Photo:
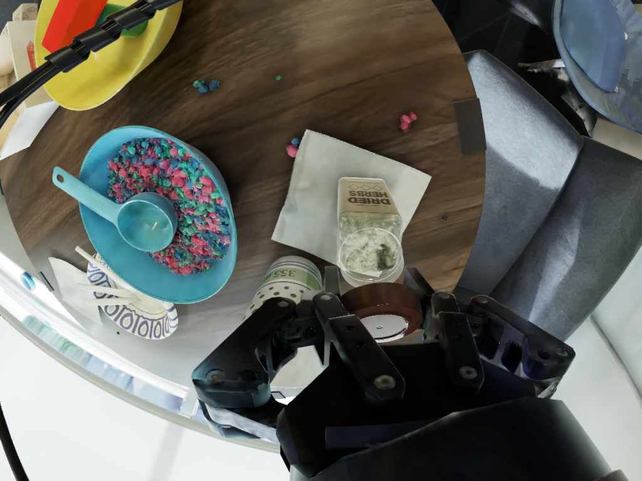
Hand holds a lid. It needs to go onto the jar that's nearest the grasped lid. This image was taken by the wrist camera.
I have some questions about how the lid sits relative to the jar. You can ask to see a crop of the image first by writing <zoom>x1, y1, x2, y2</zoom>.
<zoom>290, 210, 440, 360</zoom>
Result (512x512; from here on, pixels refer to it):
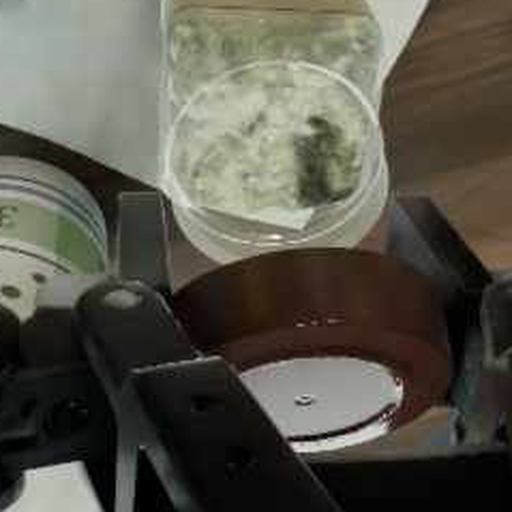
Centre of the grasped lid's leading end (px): (298, 328)
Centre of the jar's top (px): (280, 191)
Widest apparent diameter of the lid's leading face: 289 px
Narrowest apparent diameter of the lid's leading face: 143 px
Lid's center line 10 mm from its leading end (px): (304, 385)
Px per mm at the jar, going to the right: 5.8
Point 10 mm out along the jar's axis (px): (286, 227)
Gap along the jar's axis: 26.4 mm
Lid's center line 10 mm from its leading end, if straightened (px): (304, 375)
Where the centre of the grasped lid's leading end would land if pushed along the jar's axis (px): (283, 223)

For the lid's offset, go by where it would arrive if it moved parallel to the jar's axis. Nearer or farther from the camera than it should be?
farther

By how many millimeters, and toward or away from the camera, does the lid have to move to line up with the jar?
6.9 mm toward the camera.

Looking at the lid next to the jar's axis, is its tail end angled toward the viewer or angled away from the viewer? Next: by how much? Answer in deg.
Away, 15°

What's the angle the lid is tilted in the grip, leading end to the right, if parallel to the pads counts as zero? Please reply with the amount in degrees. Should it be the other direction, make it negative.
1
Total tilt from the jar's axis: 15°
